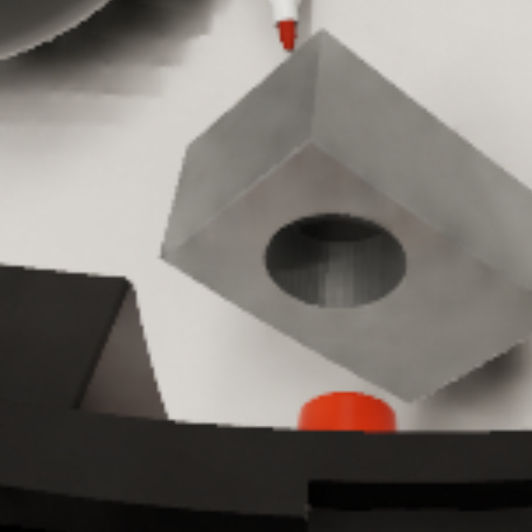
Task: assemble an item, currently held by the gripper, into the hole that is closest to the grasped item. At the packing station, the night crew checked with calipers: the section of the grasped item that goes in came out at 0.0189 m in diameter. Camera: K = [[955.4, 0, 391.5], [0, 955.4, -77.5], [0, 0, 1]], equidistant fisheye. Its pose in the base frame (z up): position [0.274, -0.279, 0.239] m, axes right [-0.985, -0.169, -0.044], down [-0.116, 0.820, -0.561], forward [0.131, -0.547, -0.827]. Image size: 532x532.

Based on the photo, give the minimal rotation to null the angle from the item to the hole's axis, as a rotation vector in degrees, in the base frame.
[0, 0, 0]
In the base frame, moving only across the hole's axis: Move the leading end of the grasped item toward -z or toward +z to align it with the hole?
+z
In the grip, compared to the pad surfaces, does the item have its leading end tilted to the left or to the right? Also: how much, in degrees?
Unclear from this view: somewhere between 40° left and 18° right. A closer look or another angle would help.
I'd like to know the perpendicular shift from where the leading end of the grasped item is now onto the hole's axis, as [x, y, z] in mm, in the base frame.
[3.0, -7.4, 14.4]
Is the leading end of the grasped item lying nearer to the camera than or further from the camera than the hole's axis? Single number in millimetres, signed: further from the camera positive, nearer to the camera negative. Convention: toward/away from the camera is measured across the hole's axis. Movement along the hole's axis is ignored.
16.1
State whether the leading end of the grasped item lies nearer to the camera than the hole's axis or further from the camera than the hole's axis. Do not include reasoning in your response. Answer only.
Further
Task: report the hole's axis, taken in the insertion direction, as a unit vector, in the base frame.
[0.17, -0.86, -0.48]
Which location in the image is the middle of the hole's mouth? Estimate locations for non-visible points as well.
(335, 263)
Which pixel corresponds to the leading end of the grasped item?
(347, 417)
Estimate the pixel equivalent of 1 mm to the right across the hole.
5.7
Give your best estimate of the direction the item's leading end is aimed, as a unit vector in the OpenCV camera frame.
[0.00, -0.46, 0.89]
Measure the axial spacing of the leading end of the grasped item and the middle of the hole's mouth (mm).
21.9 mm
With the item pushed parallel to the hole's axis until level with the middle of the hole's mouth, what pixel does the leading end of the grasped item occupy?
(351, 321)
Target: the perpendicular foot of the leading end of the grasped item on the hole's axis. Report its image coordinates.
(329, 362)
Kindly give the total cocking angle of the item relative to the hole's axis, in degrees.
0°
